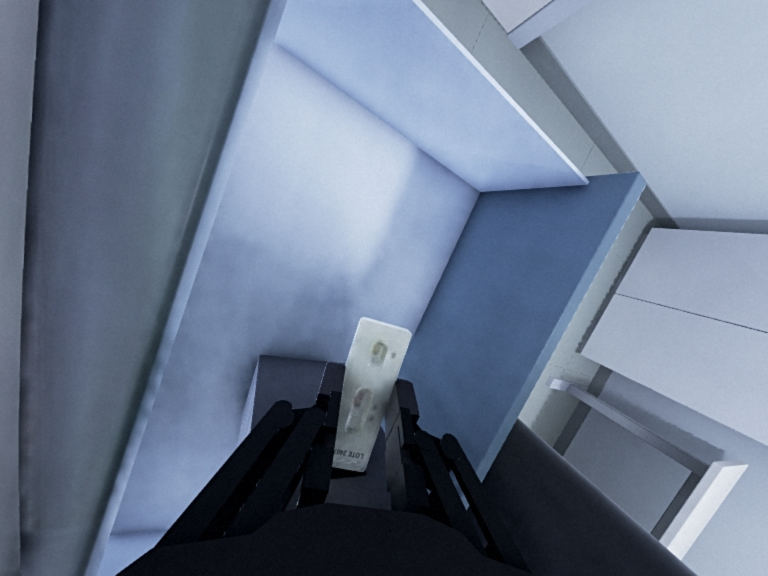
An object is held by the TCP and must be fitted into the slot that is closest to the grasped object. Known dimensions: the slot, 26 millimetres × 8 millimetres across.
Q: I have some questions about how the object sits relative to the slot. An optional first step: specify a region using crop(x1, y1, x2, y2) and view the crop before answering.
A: crop(200, 270, 470, 540)
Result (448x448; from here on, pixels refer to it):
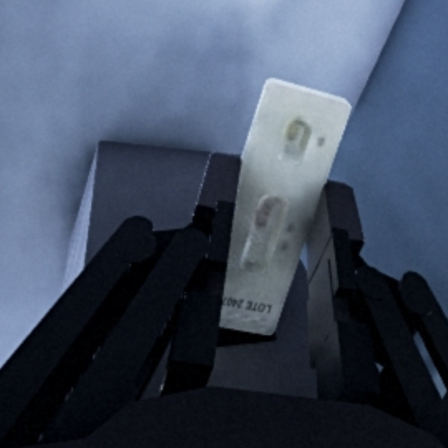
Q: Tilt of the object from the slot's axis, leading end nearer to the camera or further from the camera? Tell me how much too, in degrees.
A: Nearer, 4°
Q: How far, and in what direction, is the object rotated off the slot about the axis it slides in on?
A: 17 degrees clockwise
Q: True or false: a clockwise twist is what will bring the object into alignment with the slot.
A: False
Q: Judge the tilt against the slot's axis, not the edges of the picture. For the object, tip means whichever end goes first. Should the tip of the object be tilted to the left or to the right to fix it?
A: The tip should be tilted to the left.
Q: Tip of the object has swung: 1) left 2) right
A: 2
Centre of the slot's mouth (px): (230, 331)
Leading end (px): (232, 322)
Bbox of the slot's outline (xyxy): [182, 315, 277, 350]
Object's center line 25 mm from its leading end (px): (259, 240)
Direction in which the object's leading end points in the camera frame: [-0.31, 0.95, 0.10]
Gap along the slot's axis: 0.0028 m
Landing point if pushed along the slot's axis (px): (229, 330)
